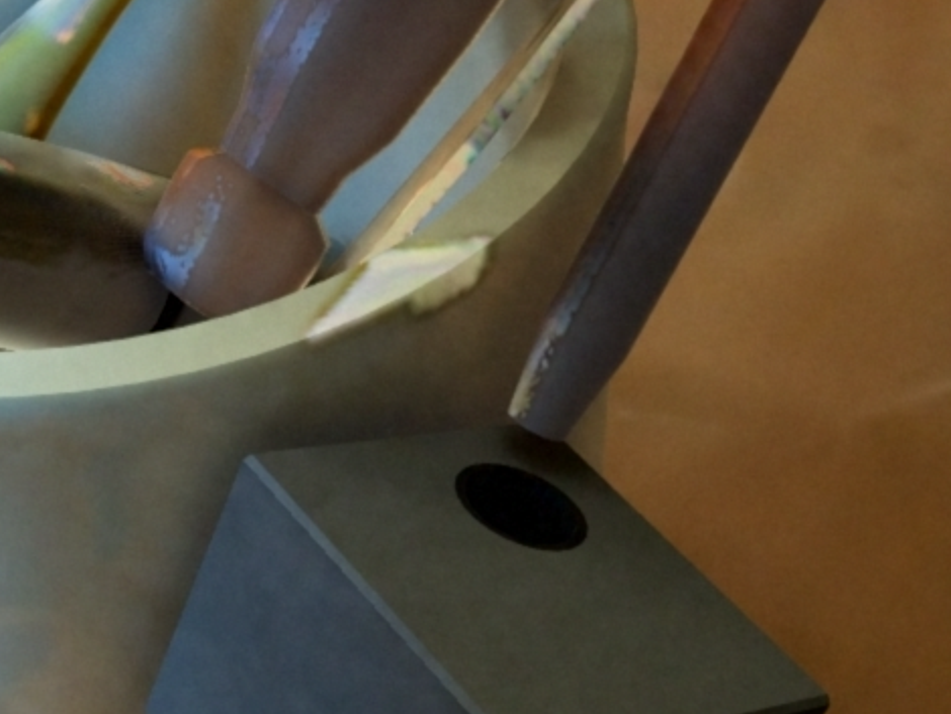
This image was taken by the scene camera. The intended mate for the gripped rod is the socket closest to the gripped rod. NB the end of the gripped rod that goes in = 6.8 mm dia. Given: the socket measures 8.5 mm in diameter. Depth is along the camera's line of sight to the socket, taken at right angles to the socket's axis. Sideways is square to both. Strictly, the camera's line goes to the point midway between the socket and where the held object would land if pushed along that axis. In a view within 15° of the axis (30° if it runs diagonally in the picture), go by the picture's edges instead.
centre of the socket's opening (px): (521, 506)
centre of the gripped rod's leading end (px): (537, 424)
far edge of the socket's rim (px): (533, 480)
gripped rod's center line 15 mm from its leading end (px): (632, 250)
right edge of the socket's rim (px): (575, 531)
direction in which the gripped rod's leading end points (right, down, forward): [-0.40, 0.84, 0.36]
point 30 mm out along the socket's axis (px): (693, 148)
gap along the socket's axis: 2.4 mm
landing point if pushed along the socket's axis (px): (525, 449)
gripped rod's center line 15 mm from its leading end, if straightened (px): (617, 256)

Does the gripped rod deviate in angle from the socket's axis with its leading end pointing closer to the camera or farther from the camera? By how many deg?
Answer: 11° closer

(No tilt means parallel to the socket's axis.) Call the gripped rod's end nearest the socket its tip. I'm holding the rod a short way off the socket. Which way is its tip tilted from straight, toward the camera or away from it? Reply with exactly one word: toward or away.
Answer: toward

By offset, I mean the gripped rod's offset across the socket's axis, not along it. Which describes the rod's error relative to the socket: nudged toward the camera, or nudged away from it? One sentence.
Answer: It's nudged away from the camera.

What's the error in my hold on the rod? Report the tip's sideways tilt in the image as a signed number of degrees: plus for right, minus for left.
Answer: -3°

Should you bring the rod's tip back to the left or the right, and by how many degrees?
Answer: The right, 3°
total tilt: 11°
